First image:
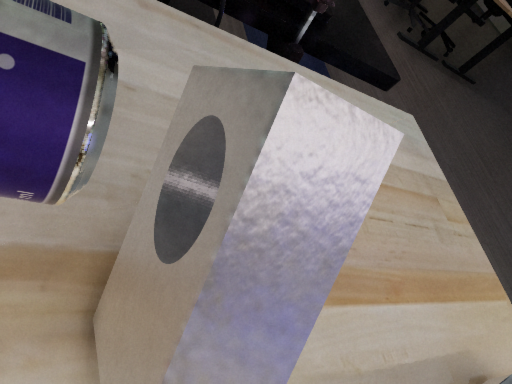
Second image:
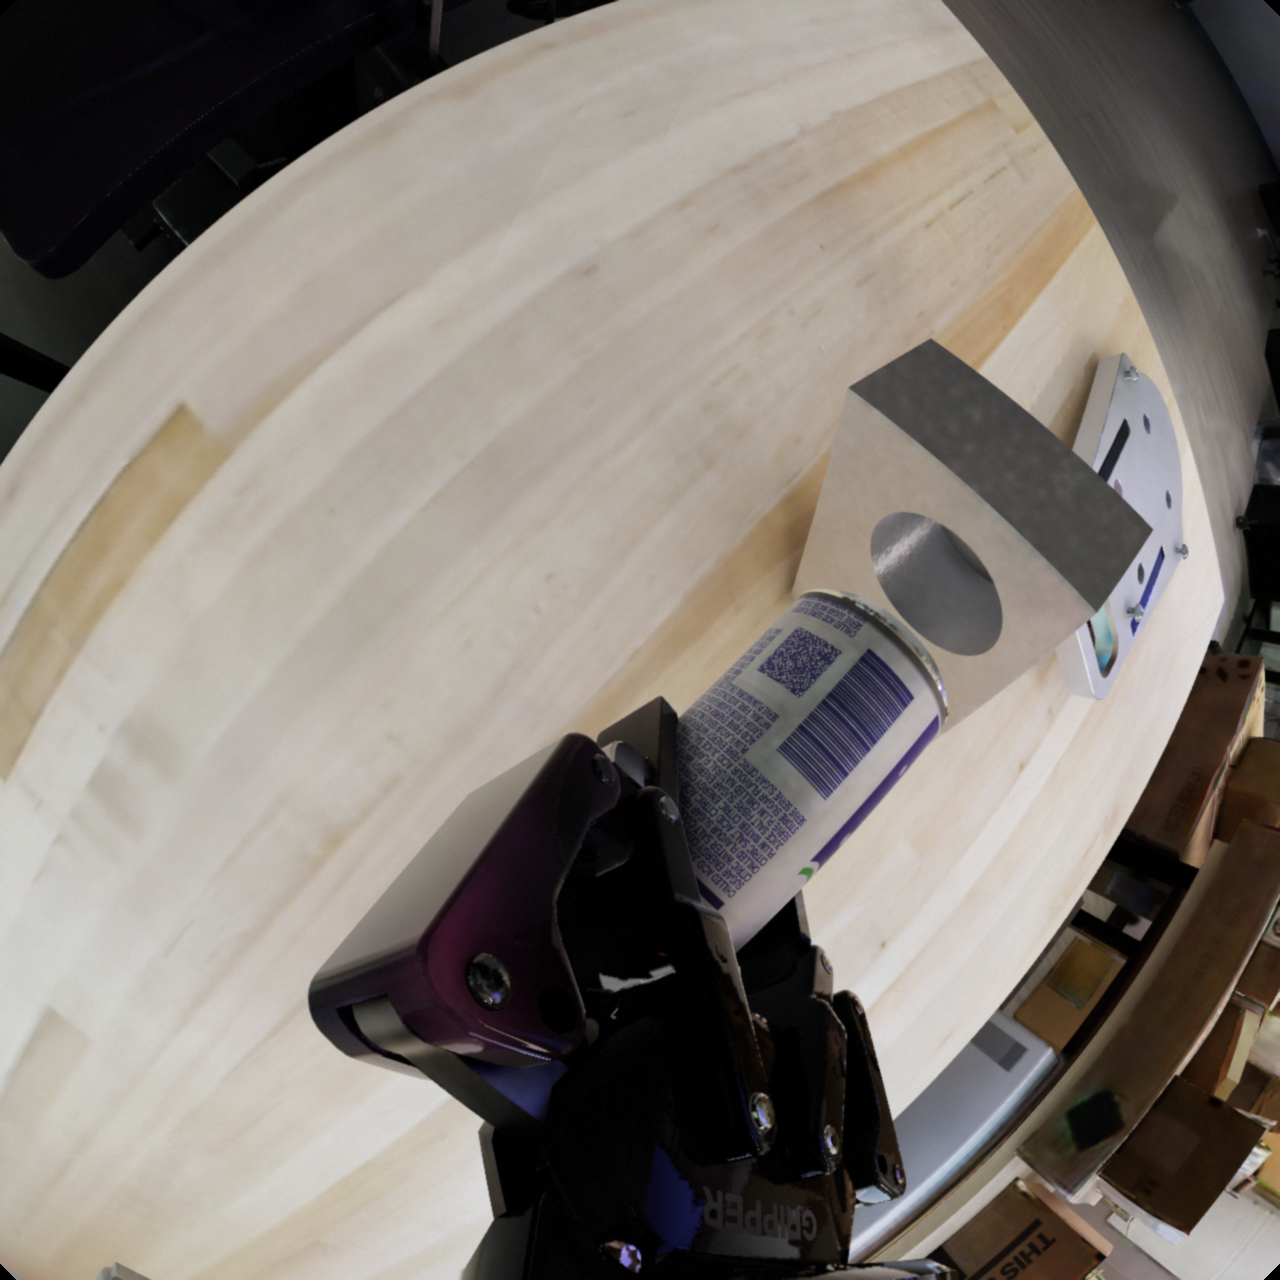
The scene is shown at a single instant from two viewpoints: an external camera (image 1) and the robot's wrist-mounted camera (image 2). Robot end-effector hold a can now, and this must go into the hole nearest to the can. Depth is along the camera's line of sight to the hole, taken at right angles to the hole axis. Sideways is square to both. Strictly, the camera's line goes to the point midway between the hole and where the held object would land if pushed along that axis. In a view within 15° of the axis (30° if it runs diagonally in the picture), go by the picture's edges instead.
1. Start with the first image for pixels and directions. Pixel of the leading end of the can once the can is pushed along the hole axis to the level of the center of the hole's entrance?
x=202, y=160
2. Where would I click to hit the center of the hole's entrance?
x=185, y=187
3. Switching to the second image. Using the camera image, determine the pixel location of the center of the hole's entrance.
x=933, y=586
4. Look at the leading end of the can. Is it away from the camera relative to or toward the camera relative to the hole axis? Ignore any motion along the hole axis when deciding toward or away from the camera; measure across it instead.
toward
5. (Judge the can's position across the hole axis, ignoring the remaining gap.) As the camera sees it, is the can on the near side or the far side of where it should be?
the near side
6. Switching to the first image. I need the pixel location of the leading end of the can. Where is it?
x=93, y=119
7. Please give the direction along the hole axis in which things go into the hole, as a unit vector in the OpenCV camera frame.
[0.82, 0.29, 0.49]
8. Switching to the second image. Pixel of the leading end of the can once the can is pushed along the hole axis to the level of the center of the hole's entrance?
x=956, y=579
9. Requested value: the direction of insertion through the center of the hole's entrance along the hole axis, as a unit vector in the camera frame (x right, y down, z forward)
[0.79, -0.58, 0.19]
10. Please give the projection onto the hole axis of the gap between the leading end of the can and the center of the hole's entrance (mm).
36.1 mm
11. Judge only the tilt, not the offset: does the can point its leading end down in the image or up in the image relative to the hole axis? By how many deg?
up, 6°
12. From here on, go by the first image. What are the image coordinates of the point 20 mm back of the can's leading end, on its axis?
x=15, y=97
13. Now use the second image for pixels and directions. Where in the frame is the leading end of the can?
x=880, y=650
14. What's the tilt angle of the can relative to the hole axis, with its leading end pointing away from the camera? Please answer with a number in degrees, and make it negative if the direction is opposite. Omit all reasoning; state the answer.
-4
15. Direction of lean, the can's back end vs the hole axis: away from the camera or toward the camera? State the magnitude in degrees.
away, 4°
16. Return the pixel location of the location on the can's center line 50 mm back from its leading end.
x=757, y=784
